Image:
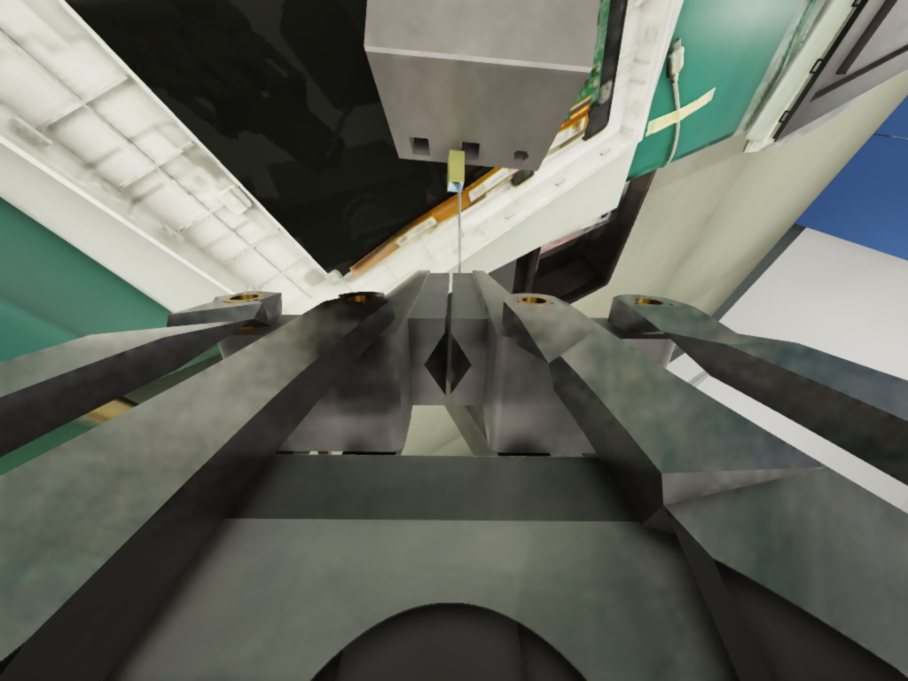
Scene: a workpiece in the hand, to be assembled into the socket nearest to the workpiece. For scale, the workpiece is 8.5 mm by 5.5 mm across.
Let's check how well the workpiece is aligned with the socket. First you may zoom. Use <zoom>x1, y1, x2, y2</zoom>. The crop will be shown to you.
<zoom>390, 130, 510, 250</zoom>
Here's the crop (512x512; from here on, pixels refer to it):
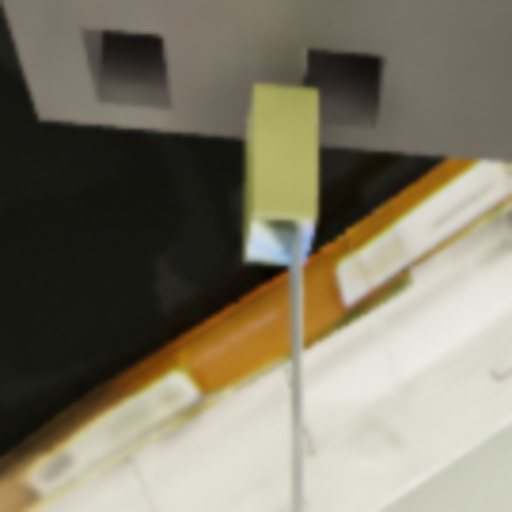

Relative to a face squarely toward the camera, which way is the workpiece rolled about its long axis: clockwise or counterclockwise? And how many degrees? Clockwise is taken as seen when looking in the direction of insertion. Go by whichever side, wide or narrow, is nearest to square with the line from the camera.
6° clockwise

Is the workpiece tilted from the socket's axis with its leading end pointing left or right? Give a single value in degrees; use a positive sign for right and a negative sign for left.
-4

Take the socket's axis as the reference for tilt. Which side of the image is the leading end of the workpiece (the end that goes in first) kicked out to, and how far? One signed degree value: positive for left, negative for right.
4°

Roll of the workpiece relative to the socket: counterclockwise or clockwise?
clockwise

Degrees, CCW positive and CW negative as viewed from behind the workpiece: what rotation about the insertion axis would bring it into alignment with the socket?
6°
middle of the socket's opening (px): (341, 90)
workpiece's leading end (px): (280, 110)
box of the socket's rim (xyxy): [301, 48, 386, 128]
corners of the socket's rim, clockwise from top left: (304, 48), (386, 56), (375, 128), (301, 121)
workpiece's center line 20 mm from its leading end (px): (278, 344)
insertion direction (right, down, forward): [0.09, -1.00, -0.04]
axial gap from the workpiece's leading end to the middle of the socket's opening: 2.3 mm
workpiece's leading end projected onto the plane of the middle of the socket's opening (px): (283, 84)
